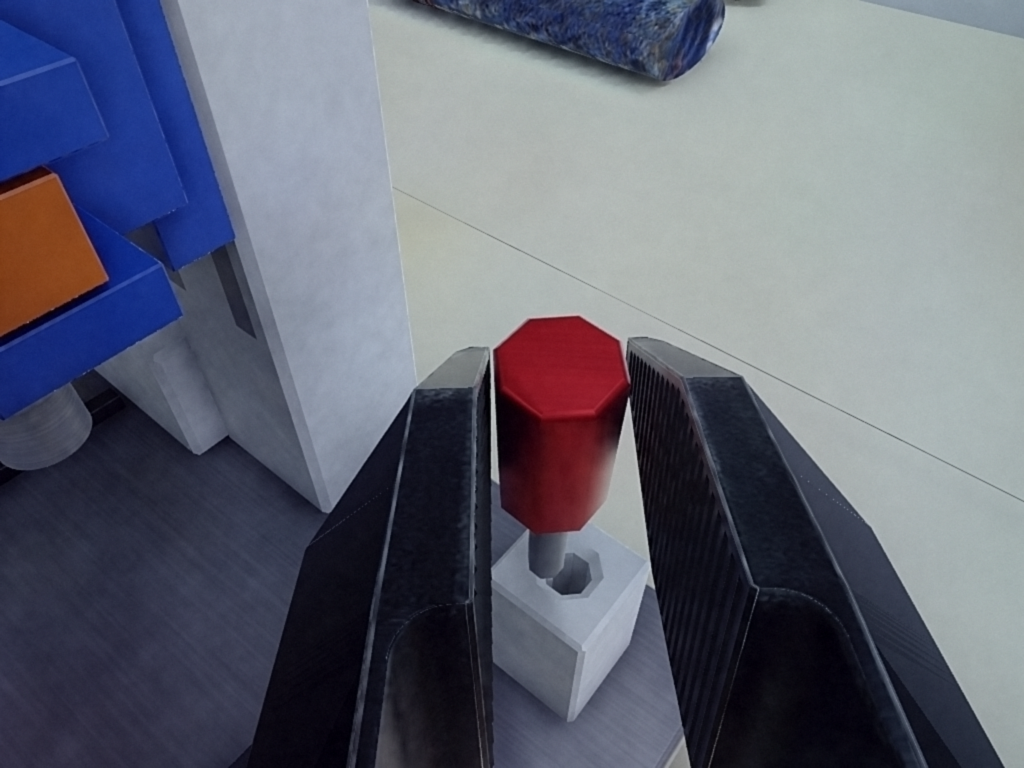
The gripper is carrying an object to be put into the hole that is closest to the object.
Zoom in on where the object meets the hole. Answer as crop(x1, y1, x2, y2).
crop(420, 420, 730, 730)
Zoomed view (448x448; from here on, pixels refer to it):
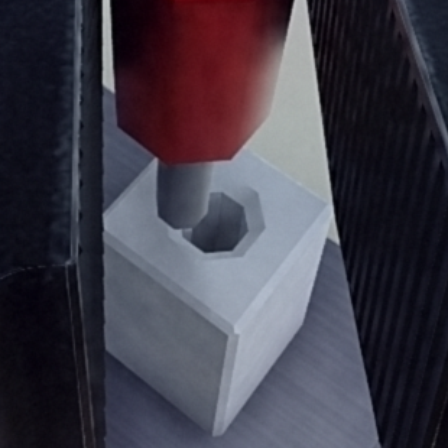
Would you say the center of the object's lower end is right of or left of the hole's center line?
left
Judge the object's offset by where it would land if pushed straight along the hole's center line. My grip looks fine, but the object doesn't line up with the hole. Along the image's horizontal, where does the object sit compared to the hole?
To the left of it.
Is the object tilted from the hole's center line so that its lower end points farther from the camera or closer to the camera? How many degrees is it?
farther, 8.1 degrees
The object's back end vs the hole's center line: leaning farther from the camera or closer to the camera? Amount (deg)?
closer, 8.1 degrees
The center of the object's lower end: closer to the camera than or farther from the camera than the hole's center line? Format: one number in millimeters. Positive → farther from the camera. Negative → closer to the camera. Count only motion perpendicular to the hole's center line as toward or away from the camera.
-6
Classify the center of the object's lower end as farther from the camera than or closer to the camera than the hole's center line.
closer
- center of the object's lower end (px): (180, 220)
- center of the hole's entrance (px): (214, 214)
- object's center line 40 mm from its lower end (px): (192, 62)
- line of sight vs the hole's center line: 29.9 degrees
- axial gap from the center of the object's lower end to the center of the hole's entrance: 8 mm
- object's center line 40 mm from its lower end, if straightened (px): (195, 14)
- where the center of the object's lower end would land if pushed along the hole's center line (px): (178, 250)
